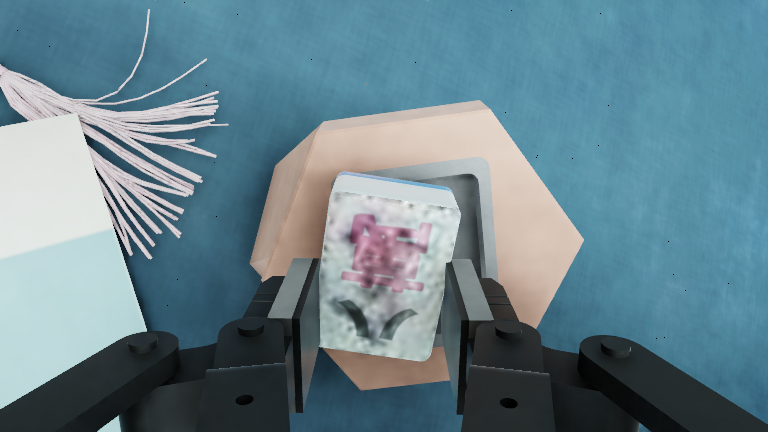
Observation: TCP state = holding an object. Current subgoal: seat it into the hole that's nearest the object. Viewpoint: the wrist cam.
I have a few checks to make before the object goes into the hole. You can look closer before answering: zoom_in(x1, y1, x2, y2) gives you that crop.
zoom_in(190, 10, 540, 360)
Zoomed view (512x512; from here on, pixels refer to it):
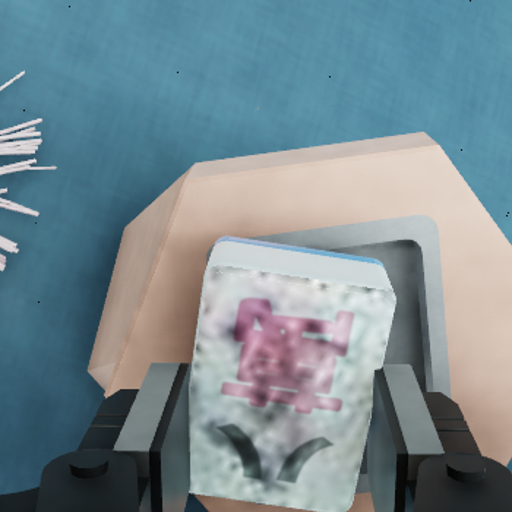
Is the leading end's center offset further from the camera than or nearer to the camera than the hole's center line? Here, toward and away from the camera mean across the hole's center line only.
Nearer
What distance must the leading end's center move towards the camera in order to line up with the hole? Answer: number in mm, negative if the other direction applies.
-6
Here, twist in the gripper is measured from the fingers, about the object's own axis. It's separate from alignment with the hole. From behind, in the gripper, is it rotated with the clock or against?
with
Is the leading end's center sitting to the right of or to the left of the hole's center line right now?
Left
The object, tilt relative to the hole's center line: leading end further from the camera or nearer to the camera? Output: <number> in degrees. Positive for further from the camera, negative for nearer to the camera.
1
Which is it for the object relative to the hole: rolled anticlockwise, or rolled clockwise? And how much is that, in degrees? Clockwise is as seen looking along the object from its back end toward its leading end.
17° clockwise
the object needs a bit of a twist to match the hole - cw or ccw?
ccw
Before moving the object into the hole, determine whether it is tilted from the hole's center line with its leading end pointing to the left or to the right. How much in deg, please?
0°
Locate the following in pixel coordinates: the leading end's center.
x=283, y=352
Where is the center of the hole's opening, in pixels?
x=337, y=367
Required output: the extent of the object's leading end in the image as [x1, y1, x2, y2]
[186, 232, 386, 464]
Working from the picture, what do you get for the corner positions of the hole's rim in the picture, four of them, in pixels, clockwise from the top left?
x=224, y=262, x=420, y=237, x=441, y=464, x=261, y=486
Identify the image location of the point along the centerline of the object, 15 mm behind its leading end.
x=282, y=382
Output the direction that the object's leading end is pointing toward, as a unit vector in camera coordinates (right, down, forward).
[0.01, -0.29, 0.96]
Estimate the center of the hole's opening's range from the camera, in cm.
18.0 cm
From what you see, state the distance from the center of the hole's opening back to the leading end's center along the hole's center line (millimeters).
5
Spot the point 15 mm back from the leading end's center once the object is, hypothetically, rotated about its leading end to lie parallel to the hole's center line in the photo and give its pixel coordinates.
x=282, y=383
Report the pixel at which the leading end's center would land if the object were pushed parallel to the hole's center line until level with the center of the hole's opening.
x=283, y=344
